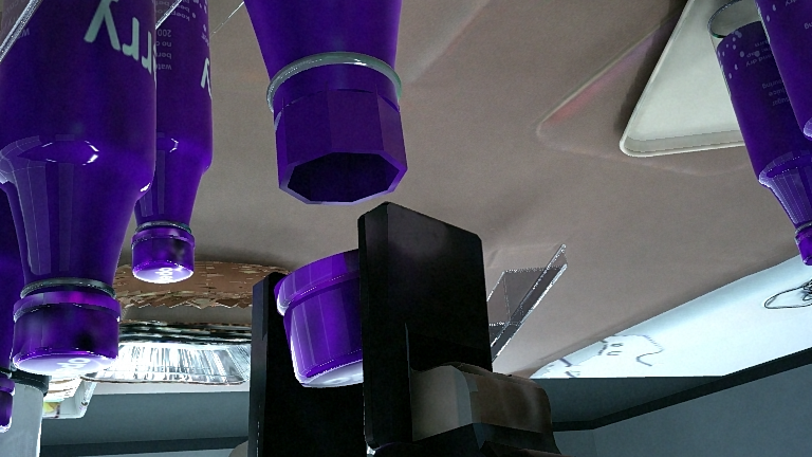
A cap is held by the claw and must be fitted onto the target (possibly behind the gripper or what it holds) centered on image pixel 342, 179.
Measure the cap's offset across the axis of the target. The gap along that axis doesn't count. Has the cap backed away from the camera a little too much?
Yes
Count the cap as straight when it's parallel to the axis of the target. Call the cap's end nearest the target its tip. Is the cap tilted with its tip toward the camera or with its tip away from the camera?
It's tilted 4° with its tip toward the camera.
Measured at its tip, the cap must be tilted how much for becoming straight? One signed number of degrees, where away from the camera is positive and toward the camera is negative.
+4°
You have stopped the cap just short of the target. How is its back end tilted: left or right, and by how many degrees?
Right, 8°
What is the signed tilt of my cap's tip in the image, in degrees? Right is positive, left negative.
-8°
